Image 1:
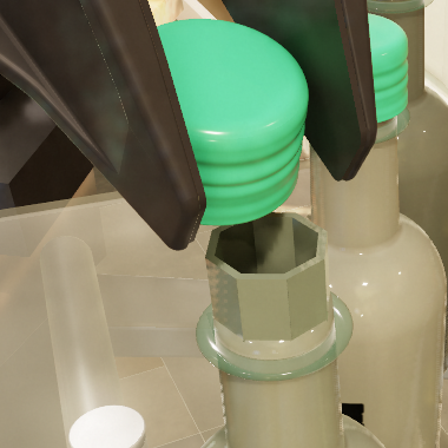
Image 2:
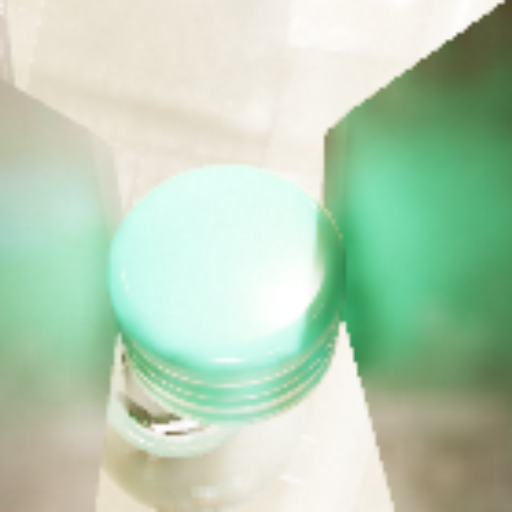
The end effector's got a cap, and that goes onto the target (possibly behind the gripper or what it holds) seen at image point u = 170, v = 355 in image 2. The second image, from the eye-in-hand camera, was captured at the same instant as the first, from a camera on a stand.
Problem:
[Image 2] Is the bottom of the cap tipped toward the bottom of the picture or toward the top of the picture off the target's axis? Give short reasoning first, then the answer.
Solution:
Bottom at (229,327)
10 mm back along its center line: (227,285)
If it were straight, that would be at (228,310)
The difference has a component of 25.4 px toward the top of the picture
At about 8.96 px/mm, that's 25.4 / 8.96 = 2.8 mm
Its rear end leans asin(2.8 / 10) = 16° that way, so its bottom points toward the bottom of the picture
Answer: down
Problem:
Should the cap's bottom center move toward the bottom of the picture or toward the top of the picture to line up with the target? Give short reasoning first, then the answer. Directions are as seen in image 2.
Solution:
Bottom at (229,327), target at (170,355)
Gap along the axis ≈ 18.4 mm
Pushed straight on, it lands at (230,350)
Its miss has a component of 4.5 px toward the top of the picture
Scale that way ≈ 7.07 px/mm
Offset = 4.5 / 7.07 = 0.6 mm
Answer: down
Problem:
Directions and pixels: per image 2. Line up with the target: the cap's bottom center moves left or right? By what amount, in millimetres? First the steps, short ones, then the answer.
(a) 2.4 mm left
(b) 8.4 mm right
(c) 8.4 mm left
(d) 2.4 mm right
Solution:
Bottom at (229,327), target at (170,355)
Gap along the axis ≈ 18.4 mm
Pushed straight on, it lands at (230,350)
Its miss has a component of 60.5 px right
Scale that way ≈ 7.2 px/mm
Offset = 60.5 / 7.2 = 8.4 mm
Answer: c
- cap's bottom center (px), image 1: (210,161)
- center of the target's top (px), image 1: (267,244)
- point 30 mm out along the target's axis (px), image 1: (251,71)
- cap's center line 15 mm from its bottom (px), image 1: (214,80)
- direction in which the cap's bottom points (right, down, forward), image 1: [-0.23, 0.59, 0.77]
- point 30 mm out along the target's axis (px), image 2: (149,314)
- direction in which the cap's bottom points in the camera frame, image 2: [0.06, 0.44, 0.90]
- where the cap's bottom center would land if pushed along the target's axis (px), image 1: (223,264)
